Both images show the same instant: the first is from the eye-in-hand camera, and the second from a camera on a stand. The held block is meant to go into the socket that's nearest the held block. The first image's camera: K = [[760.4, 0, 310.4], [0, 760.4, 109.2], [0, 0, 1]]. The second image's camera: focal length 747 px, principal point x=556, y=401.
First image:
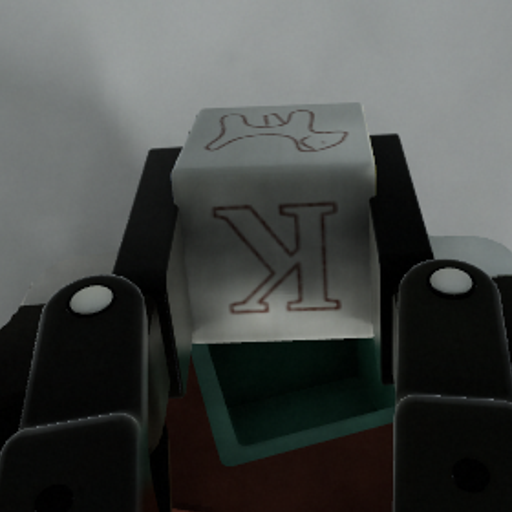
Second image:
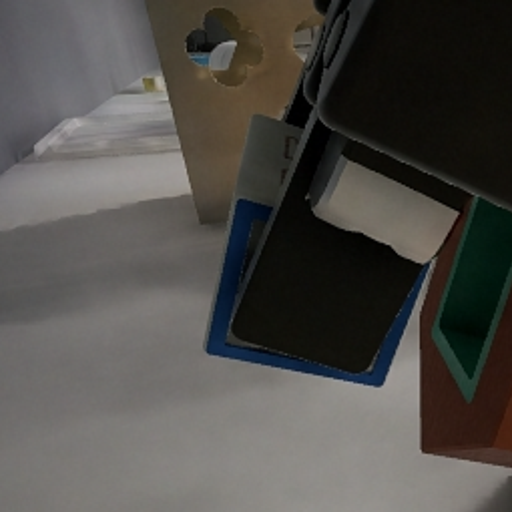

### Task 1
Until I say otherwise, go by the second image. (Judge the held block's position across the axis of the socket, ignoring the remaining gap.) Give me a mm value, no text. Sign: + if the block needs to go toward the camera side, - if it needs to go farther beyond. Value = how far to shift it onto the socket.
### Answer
-1.0
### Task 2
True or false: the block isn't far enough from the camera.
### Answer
True
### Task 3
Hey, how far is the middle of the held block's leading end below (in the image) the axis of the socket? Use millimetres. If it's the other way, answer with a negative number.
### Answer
3.4
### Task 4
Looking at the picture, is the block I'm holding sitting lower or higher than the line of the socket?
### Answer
lower
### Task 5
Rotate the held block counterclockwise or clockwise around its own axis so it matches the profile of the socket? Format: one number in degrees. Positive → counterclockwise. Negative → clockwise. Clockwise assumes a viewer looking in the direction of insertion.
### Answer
18
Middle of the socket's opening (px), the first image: x=304, y=365
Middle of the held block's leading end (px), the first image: x=286, y=292
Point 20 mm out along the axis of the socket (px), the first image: x=299, y=267
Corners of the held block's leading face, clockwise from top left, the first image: x=211, y=253, x=366, y=247, x=379, y=340, x=187, y=347
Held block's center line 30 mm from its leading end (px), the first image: x=276, y=132
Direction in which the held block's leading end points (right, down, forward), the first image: [0.04, 0.95, 0.32]
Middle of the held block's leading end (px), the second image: x=404, y=276
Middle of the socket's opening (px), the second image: x=477, y=278
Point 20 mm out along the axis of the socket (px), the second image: x=373, y=248
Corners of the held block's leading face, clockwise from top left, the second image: x=424, y=165, x=439, y=251, x=384, y=391, x=378, y=295
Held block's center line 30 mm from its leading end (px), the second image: x=228, y=230
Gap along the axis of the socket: 13.7 mm
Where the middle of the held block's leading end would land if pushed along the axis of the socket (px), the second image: x=474, y=295
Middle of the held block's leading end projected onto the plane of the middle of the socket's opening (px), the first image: x=290, y=357
